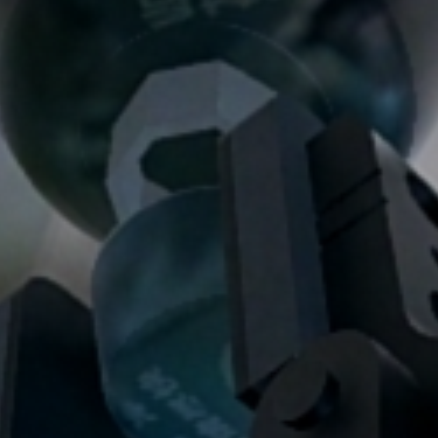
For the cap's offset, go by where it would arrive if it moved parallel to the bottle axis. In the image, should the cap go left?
Yes

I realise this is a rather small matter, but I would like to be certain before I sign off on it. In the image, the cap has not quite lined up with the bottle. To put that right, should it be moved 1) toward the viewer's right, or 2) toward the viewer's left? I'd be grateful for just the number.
2

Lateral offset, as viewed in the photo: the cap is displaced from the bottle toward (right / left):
Right

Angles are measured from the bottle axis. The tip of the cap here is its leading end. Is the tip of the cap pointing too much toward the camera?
Yes

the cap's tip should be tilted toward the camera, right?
no

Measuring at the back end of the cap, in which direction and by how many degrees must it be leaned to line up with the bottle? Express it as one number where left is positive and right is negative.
+8.0°

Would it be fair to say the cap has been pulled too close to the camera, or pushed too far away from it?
pulled

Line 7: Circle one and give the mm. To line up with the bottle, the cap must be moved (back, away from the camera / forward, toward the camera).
Back, away from the camera, 3 mm
